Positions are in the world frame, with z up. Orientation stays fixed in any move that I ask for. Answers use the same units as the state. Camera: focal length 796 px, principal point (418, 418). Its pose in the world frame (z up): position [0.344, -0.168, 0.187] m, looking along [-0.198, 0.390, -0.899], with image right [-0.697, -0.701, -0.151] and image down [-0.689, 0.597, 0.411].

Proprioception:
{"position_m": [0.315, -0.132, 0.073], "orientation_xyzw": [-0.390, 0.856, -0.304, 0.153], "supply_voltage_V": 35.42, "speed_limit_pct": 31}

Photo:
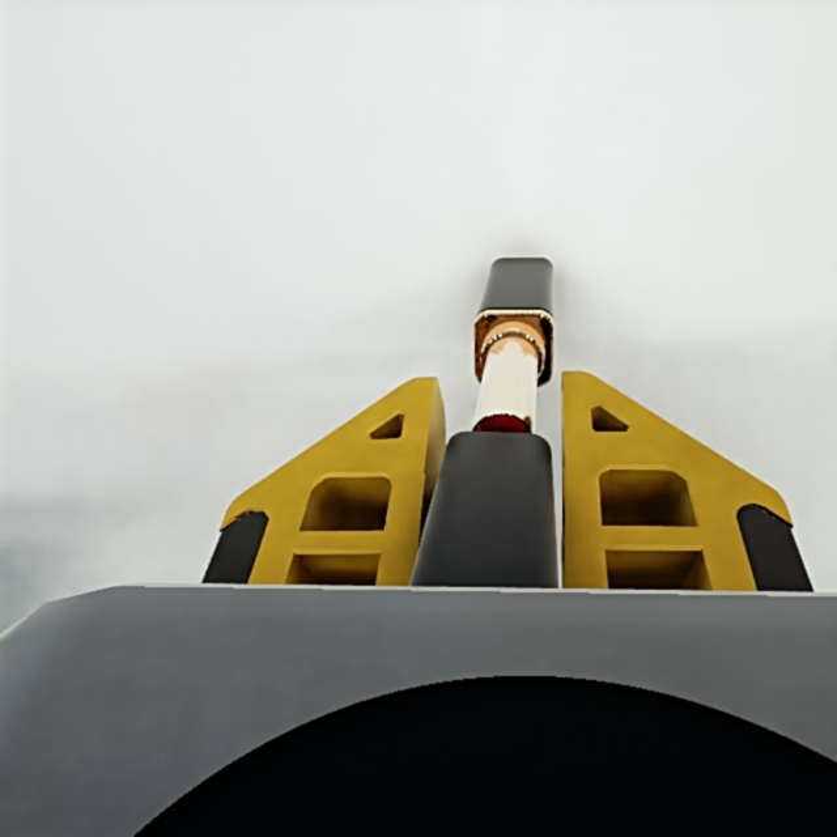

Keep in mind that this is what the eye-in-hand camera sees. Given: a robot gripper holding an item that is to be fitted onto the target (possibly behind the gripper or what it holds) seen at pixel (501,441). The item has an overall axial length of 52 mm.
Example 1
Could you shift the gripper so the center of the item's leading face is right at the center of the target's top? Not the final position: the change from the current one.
[0.003, -0.003, -0.004]
